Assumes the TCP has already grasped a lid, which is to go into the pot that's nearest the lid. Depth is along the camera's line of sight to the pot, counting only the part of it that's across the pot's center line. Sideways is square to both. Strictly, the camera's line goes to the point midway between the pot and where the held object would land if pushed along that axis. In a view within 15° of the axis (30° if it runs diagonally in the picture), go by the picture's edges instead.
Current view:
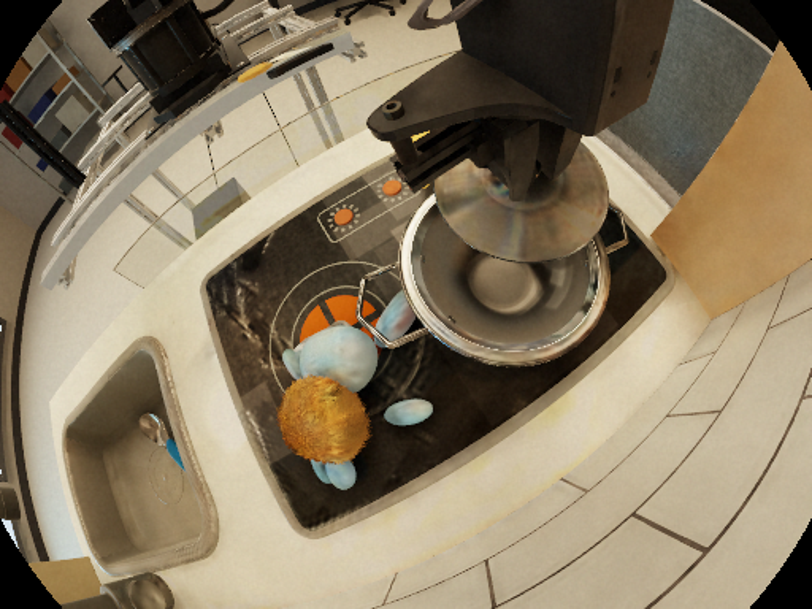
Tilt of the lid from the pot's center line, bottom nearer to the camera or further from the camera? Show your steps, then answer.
Bottom at (522, 180)
10 mm back along its center line: (522, 167)
If it were straight, that would be at (525, 165)
The difference has a component of 2.2 px nearer to the camera
At about 1.53 px/mm, that's 2.2 / 1.53 = 1.4 mm
Its top leans asin(1.4 / 10) = 8° that way, so its bottom points further from the camera
Answer: further
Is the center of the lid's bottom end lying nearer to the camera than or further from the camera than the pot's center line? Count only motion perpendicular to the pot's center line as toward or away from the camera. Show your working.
Bottom at (522, 180), pot at (509, 253)
Gap along the axis ≈ 18.3 mm
Pushed straight in, it lands at (516, 204)
Its miss has a component of 49.3 px further from the camera
Scale that way ≈ 1.67 px/mm
Offset = 49.3 / 1.67 = 29.5 mm
Answer: further
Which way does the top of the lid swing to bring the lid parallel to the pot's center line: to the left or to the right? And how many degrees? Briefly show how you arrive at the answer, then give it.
Bottom at (522, 180)
10 mm back along its center line: (522, 167)
If it were straight, that would be at (525, 165)
The difference has a component of 2.1 px to the left
At about 2.29 px/mm, that's 2.1 / 2.29 = 0.9 mm
Its top leans asin(0.9 / 10) = 5° that way, so its bottom points to the right
Answer: right, 5°
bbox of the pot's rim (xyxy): [414, 182, 597, 348]
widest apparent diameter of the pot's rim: 187 px
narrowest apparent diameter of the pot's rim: 163 px
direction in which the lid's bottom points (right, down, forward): [0.28, 0.24, 0.93]
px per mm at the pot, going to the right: 2.2
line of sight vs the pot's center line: 31°
